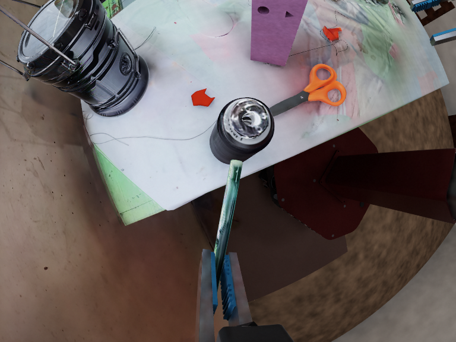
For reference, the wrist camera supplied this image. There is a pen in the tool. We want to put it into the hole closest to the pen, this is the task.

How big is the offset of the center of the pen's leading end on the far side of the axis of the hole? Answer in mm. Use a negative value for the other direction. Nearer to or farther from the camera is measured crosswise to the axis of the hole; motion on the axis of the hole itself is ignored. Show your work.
Leading end at x=237, y=160, hole at x=263, y=10
Gap along the axis ≈ 137.7 mm
Pushed straight in, it lands at x=263, y=12
Its miss has a component of 1.9 px further from the camera
Scale that way ≈ 0.73 px/mm
Offset = 1.9 / 0.73 = 2.6 mm
Answer: +2.6
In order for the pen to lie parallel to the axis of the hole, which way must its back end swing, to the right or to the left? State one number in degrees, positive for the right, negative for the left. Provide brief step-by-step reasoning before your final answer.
Leading end at x=237, y=160
50 mm back along its center line: x=224, y=229
If it were straight, that would be at x=223, y=229
The difference has a component of 0.7 px to the right
At about 1.39 px/mm, that's 0.7 / 1.39 = 0.5 mm
Its back end leans asin(0.5 / 50) = 1° that way, so its leading end points to the left
Answer: -1
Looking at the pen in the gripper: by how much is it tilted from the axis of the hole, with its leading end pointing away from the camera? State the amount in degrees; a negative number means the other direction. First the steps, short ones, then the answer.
If it were straight, the pen would be seen about 87° from end-on
It's seen about 87° from end-on
Its back end leans 87 - 87 = 0°
Answer: 0
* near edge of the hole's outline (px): x=264, y=6
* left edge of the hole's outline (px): x=257, y=9
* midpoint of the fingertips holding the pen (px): x=217, y=261
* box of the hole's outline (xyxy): [257, 6, 269, 14]
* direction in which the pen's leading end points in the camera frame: [0.18, -0.98, -0.01]
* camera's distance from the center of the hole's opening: 19.7 cm
